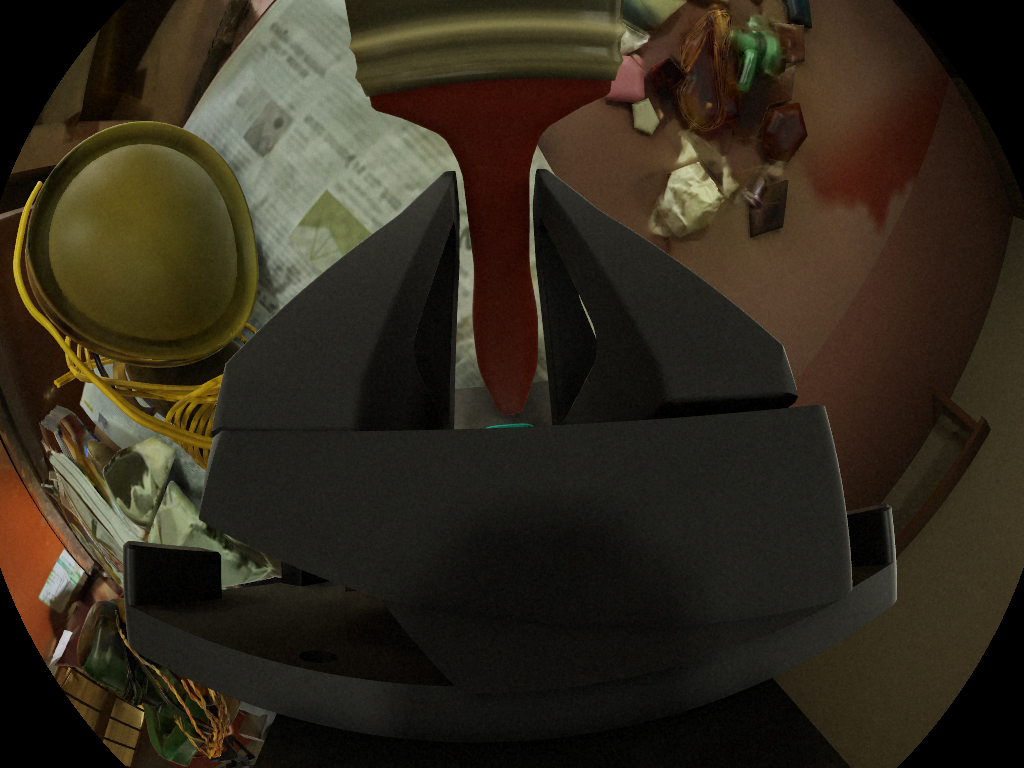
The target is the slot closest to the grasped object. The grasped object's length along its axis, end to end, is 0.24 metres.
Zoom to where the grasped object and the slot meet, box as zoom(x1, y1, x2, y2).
zoom(400, 290, 620, 510)
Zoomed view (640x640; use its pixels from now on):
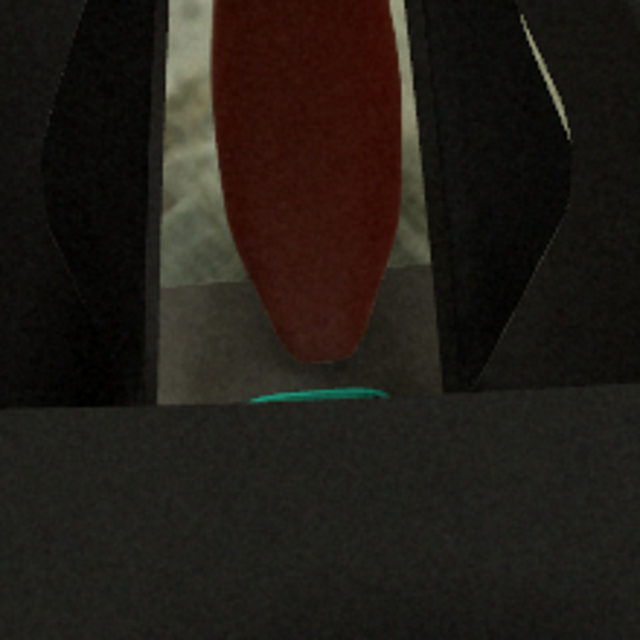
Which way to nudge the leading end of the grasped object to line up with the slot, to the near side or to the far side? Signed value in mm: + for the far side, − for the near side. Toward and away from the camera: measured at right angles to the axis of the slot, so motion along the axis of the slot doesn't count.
-11.1
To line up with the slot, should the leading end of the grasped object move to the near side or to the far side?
Near side
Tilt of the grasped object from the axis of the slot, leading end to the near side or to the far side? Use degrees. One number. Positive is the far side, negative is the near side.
8
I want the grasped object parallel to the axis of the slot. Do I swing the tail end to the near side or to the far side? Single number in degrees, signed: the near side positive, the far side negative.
-8
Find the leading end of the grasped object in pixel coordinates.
(322, 354)
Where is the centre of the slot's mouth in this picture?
(315, 423)
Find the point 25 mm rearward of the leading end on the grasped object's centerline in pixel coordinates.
(317, 268)
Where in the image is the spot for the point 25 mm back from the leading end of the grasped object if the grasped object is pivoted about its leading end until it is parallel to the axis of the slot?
(314, 248)
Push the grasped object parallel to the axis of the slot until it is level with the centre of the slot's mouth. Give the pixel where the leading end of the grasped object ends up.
(323, 366)
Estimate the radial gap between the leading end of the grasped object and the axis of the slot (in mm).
11.3 mm
